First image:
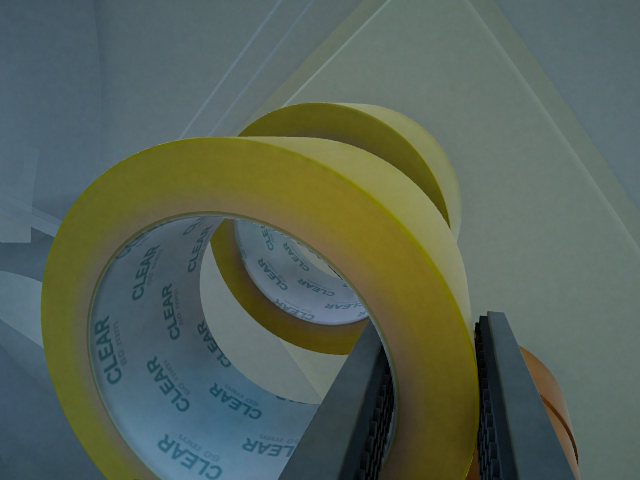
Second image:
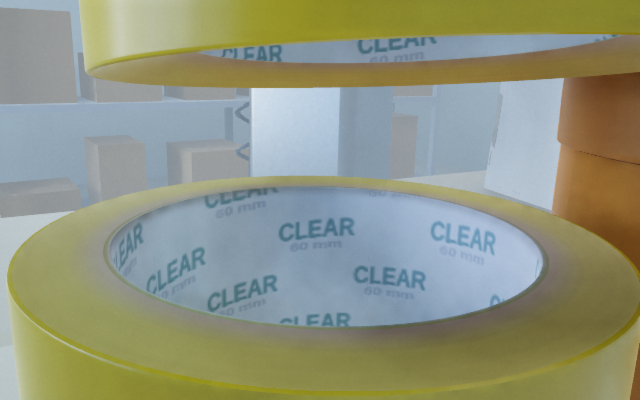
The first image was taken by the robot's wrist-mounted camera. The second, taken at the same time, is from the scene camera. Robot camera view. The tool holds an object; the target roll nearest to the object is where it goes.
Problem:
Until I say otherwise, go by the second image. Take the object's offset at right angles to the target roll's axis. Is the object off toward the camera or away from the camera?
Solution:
away from the camera
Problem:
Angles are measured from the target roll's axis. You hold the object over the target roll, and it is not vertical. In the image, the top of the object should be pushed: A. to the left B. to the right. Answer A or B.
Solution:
B
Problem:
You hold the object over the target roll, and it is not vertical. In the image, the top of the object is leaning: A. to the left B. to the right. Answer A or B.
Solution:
A
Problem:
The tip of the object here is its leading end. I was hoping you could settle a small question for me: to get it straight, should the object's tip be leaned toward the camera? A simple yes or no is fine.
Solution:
No
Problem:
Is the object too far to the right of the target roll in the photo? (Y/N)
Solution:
Y
